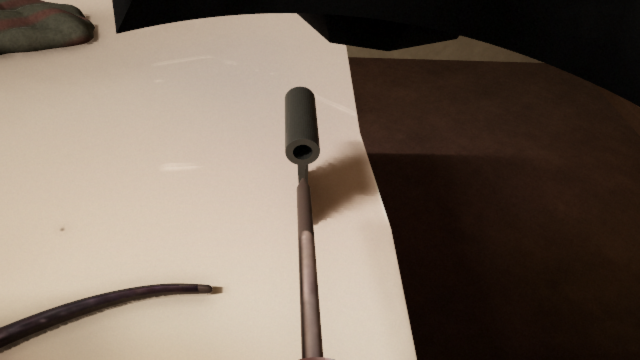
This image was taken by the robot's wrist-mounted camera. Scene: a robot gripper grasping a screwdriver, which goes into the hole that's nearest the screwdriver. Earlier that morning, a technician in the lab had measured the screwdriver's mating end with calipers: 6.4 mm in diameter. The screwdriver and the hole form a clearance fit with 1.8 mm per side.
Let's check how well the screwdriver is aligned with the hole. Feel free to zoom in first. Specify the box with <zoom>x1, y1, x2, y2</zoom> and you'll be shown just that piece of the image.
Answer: <zoom>250, 110, 380, 240</zoom>
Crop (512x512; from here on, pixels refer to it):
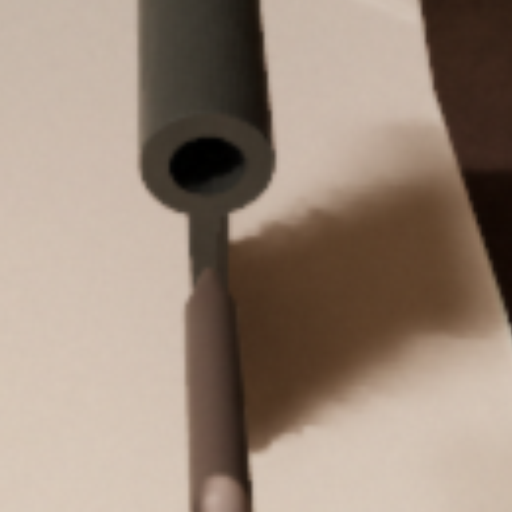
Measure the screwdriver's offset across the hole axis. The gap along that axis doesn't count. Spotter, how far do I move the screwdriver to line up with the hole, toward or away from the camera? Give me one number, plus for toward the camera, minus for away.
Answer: -4.1 mm
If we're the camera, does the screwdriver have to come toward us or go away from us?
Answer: away from us
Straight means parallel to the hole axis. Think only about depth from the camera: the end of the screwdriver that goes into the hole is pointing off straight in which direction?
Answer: Away from the camera
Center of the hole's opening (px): (207, 166)
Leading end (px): (208, 272)
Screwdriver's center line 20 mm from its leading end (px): (214, 378)
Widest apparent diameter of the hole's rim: 77 px
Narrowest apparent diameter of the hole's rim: 58 px
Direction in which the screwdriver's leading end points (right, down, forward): [-0.06, -0.59, 0.81]
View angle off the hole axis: 41 degrees
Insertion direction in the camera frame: [-0.06, -0.70, 0.71]
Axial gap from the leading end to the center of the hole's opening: 24.5 mm
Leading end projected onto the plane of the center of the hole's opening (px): (202, 142)
